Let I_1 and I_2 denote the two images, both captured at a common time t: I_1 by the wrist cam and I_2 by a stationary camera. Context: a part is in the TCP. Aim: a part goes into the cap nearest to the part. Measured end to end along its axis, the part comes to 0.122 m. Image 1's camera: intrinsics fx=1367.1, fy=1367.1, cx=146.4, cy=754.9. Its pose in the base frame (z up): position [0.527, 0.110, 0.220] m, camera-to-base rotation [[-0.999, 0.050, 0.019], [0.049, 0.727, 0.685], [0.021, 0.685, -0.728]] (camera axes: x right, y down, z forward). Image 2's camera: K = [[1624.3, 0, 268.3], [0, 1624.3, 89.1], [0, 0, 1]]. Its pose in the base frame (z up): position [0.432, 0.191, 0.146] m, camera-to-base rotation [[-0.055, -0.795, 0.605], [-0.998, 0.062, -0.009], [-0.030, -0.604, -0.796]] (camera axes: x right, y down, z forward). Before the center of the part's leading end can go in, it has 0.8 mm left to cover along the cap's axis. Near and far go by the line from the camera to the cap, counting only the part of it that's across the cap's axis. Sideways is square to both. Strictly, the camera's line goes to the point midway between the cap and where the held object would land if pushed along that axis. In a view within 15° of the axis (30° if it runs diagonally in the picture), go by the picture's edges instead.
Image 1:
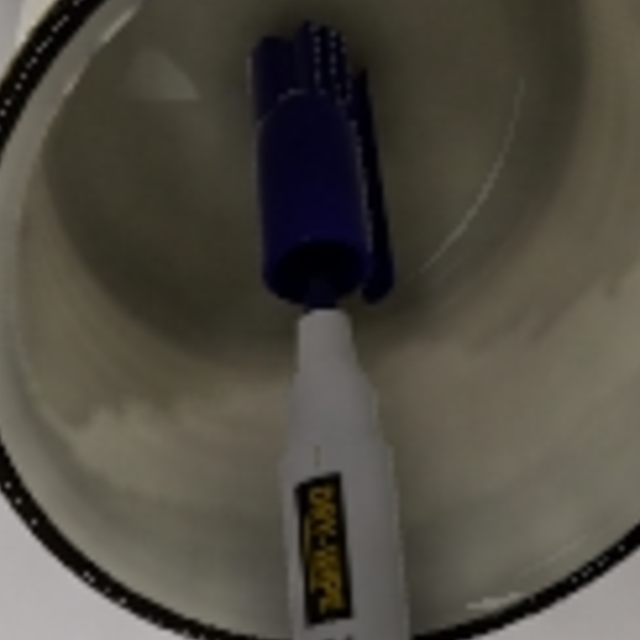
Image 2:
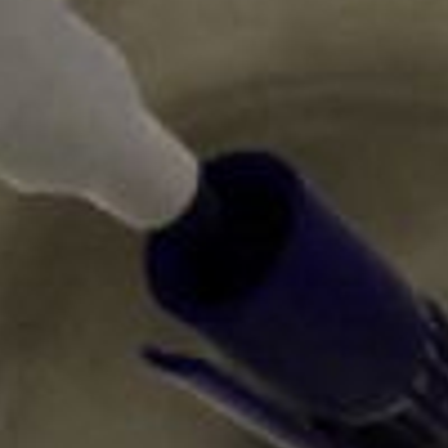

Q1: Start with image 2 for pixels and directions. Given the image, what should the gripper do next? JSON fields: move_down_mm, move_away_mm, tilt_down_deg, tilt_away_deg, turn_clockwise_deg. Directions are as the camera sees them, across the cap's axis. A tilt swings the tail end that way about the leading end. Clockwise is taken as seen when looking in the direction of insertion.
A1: {"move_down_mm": 0.0, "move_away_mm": 0.0, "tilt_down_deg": -2, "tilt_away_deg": -1, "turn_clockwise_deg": 0}

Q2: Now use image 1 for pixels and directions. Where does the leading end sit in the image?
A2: (318, 276)

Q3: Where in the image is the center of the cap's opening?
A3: (318, 272)

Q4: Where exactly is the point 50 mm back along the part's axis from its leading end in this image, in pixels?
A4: (348, 608)

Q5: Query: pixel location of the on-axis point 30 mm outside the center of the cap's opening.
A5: (335, 460)

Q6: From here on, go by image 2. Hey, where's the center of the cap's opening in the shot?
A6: (221, 232)

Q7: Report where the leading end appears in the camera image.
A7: (215, 228)

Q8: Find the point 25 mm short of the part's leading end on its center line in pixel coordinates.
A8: (14, 79)

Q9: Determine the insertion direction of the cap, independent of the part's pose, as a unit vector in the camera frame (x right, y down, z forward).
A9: [0.51, 0.50, 0.70]

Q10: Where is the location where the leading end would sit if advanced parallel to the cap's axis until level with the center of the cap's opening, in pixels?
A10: (221, 233)

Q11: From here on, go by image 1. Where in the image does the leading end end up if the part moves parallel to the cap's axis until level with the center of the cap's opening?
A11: (318, 271)
